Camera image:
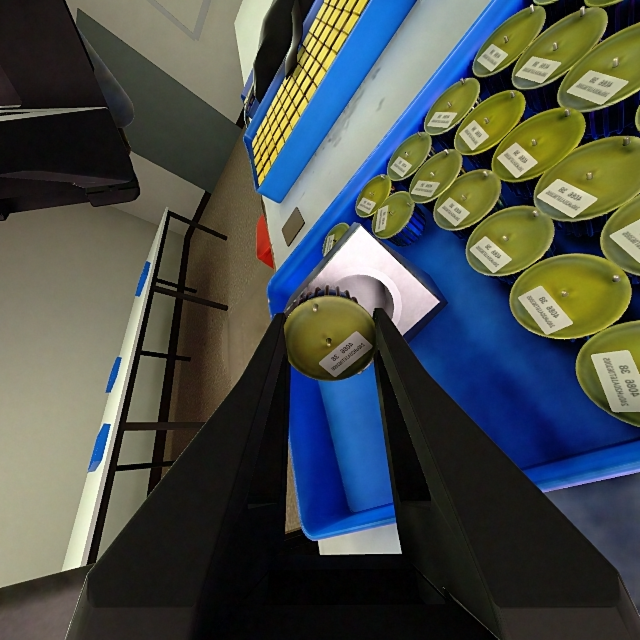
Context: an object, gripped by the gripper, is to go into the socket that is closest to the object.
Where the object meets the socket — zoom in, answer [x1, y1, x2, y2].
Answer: [230, 210, 470, 450]
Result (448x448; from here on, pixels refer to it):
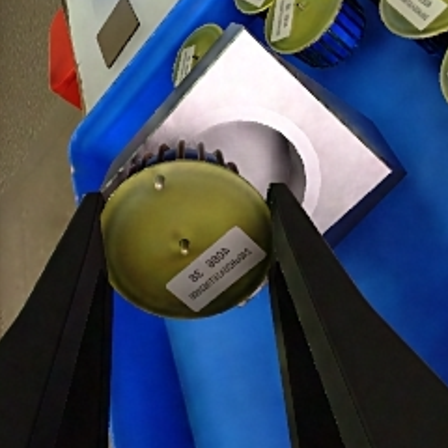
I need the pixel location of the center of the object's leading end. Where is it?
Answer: (183, 195)
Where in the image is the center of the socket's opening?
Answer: (237, 188)
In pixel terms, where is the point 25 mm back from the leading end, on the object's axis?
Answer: (185, 243)
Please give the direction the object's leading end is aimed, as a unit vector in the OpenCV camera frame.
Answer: [0.02, -0.41, 0.91]
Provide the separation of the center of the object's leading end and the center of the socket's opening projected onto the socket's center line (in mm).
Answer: 2 mm
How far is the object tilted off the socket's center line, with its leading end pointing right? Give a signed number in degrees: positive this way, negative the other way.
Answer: -0.1
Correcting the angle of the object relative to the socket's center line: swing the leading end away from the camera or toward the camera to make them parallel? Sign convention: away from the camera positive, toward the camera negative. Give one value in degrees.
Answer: 1.8
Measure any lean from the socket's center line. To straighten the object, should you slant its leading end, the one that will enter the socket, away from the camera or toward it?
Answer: away
